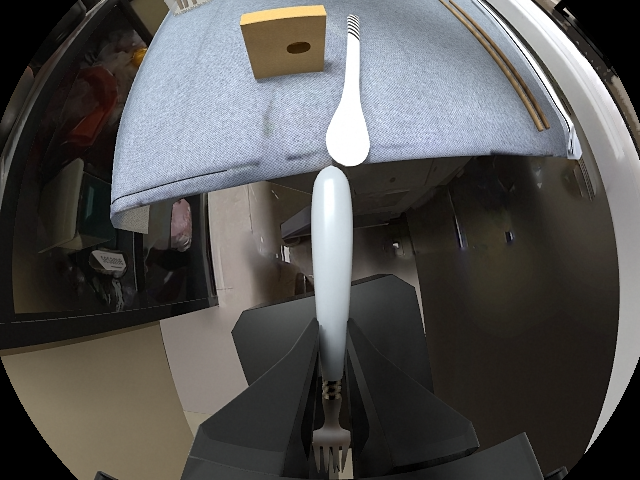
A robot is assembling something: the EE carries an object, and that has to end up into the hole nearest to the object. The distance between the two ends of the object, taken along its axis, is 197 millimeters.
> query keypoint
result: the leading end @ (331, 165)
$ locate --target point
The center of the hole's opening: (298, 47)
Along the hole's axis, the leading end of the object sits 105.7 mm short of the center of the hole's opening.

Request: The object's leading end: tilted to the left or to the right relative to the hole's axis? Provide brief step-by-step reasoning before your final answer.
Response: Leading end at (331, 165)
50 mm back along its center line: (332, 282)
If it were straight, that would be at (348, 285)
The difference has a component of 15.5 px to the left
At about 2.45 px/mm, that's 15.5 / 2.45 = 6.3 mm
Its tail end leans asin(6.3 / 50) = 7° that way, so its leading end points to the right
Answer: right
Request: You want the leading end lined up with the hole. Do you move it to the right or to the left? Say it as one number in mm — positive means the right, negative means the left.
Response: -7.1
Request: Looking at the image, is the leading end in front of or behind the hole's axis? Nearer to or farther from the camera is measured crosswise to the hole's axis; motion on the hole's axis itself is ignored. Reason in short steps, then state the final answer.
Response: Leading end at (331, 165), hole at (298, 47)
Gap along the axis ≈ 105.7 mm
Pushed straight in, it lands at (306, 33)
Its miss has a component of 13.2 px toward the viewer
Scale that way ≈ 1.1 px/mm
Offset = 13.2 / 1.1 = 12.0 mm
Answer: in front
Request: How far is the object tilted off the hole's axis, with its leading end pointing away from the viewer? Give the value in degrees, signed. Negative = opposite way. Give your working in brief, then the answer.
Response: If it were straight, the object would be seen about 64° from end-on
It's seen about 75° from end-on
Its tail end leans 75 - 64 = 11° away from the viewer, so its leading end points toward the viewer
Answer: -11
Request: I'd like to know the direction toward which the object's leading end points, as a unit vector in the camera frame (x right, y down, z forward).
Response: [-0.01, -1.00, -0.05]
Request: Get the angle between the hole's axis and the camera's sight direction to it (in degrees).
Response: 35
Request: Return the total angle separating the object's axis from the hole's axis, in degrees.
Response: 13
